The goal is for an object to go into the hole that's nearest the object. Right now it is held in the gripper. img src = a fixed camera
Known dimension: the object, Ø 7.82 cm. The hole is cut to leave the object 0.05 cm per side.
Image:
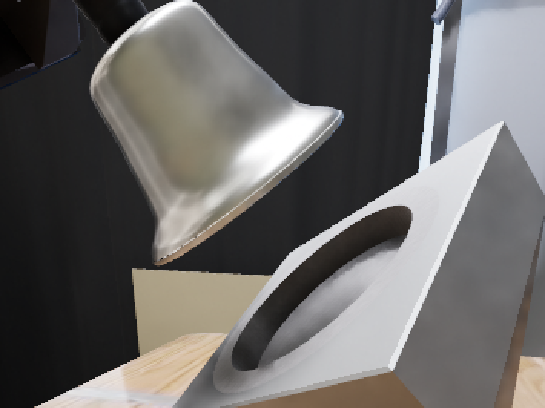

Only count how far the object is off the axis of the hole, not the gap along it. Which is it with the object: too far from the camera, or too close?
Too far from the camera, 11.1 mm.
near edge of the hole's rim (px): (339, 315)
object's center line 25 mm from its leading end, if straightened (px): (190, 127)
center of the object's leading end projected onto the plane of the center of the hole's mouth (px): (315, 272)
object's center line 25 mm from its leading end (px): (195, 122)
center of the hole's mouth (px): (314, 284)
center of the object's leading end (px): (246, 192)
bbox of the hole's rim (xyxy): [231, 205, 411, 371]

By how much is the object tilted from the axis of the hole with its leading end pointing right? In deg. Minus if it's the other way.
-5

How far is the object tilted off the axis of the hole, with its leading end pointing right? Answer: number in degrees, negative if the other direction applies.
-5

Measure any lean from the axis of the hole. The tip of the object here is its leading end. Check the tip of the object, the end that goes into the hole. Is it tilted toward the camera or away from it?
Away from it
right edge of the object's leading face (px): (340, 117)
